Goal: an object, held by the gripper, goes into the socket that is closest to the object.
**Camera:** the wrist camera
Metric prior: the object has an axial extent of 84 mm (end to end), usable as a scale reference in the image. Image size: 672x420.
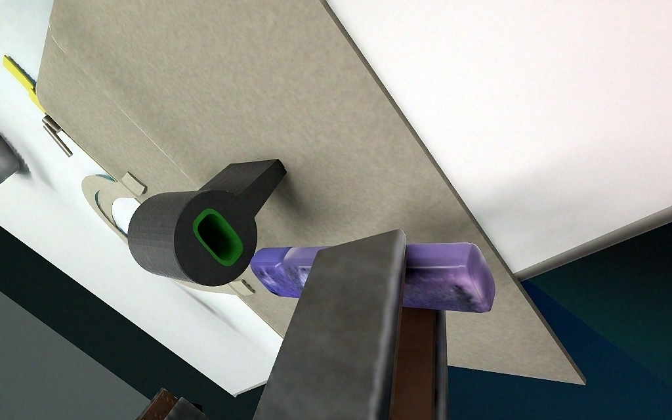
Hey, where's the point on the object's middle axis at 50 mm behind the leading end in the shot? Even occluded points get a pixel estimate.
(374, 275)
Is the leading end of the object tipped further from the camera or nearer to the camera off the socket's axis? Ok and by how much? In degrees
nearer, 1°
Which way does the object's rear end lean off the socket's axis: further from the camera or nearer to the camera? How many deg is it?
further, 1°
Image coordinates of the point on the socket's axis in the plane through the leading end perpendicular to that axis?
(258, 240)
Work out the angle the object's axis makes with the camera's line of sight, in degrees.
41°
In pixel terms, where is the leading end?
(266, 272)
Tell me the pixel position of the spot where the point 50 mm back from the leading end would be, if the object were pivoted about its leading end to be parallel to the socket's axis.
(372, 288)
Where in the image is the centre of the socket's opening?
(219, 237)
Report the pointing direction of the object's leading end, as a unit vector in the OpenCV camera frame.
[-0.77, 0.08, 0.64]
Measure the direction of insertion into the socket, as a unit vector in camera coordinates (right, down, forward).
[-0.75, 0.00, 0.66]
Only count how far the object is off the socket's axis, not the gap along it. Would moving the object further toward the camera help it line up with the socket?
Yes
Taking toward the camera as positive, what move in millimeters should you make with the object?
6.1 mm
